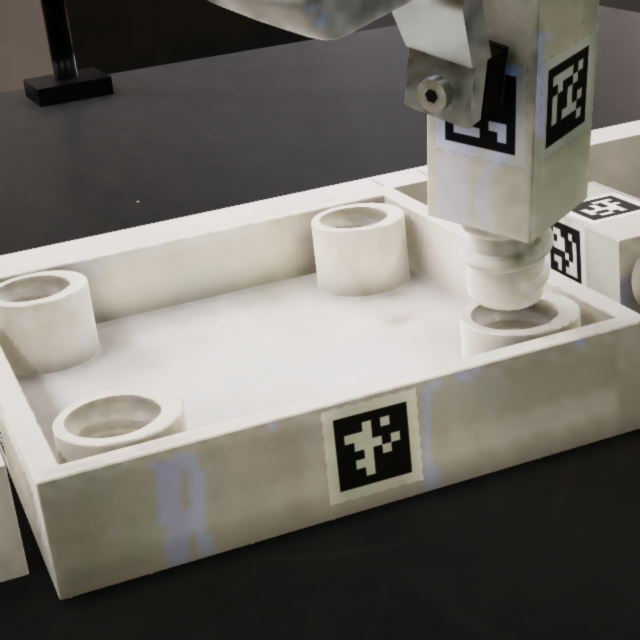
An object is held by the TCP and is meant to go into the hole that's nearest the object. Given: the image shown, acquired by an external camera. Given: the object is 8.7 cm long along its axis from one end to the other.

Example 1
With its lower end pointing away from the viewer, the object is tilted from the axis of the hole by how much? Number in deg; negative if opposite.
10
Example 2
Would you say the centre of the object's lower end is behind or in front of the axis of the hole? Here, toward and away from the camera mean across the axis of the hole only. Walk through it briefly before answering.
Lower end at (505, 293), hole at (514, 312)
Gap along the axis ≈ 7.1 mm
Pushed straight in, it lands at (506, 318)
Its miss has a component of 5.3 px toward the viewer
Scale that way ≈ 1.36 px/mm
Offset = 5.3 / 1.36 = 3.9 mm
Final answer: in front
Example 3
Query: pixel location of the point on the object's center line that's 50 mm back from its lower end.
(510, 118)
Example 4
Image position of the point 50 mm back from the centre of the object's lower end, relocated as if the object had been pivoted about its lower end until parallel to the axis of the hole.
(494, 108)
